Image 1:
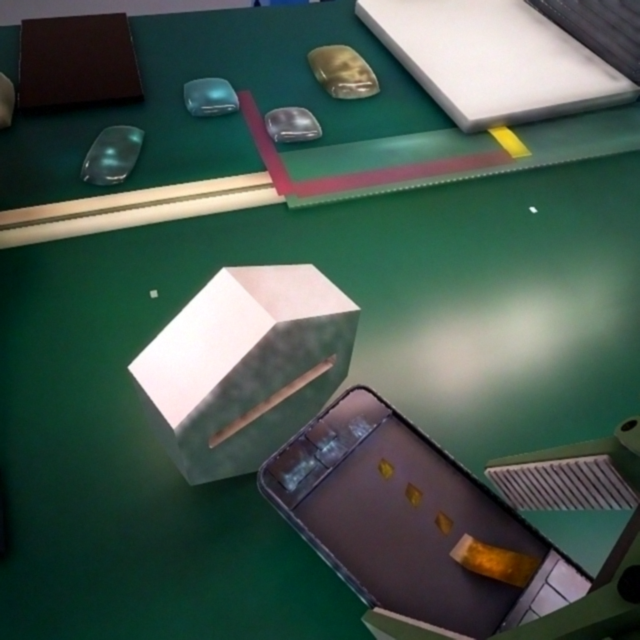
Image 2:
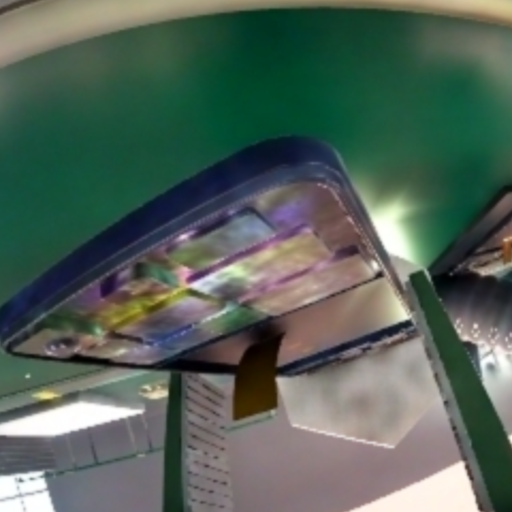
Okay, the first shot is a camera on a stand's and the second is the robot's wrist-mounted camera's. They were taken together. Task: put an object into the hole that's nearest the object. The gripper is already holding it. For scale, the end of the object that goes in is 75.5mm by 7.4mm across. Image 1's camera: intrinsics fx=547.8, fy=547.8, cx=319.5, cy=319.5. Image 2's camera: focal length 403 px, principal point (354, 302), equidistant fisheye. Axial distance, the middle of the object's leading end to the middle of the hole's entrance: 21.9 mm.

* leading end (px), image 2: (352, 349)
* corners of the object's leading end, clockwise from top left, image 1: (255, 468), (354, 381), (352, 388), (256, 474)
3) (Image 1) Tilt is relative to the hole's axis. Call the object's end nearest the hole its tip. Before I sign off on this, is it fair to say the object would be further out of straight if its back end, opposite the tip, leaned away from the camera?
Yes
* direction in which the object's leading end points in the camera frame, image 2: [0.22, 0.18, 0.96]
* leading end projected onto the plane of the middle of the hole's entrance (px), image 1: (279, 394)
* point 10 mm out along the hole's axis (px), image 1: (288, 412)
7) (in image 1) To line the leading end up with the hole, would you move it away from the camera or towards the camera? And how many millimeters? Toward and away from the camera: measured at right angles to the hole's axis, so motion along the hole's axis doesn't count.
away, 1 mm
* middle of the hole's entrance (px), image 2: (359, 347)
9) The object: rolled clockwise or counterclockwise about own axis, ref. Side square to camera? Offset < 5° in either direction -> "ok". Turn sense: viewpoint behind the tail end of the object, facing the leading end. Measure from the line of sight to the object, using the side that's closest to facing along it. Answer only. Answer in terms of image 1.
clockwise
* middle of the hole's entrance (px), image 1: (276, 398)
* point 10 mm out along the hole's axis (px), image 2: (357, 346)
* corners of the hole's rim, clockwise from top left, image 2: (293, 360), (420, 315), (427, 334), (298, 378)
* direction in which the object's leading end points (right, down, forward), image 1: [-0.72, -0.59, 0.37]
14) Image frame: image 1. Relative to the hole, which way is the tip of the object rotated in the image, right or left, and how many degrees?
Left, 5 degrees
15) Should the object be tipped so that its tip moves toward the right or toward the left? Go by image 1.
Its tip should move toward the right.
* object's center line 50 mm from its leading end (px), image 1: (386, 499)
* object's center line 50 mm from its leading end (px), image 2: (325, 340)
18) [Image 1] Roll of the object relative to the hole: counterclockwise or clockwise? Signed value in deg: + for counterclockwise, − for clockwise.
0
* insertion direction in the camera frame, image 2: [0.12, 0.19, 0.97]
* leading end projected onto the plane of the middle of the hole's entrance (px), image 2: (357, 352)
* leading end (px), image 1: (307, 425)
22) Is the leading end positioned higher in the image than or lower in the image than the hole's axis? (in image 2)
lower
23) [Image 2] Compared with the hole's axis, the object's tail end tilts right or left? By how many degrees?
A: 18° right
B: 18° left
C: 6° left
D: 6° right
C
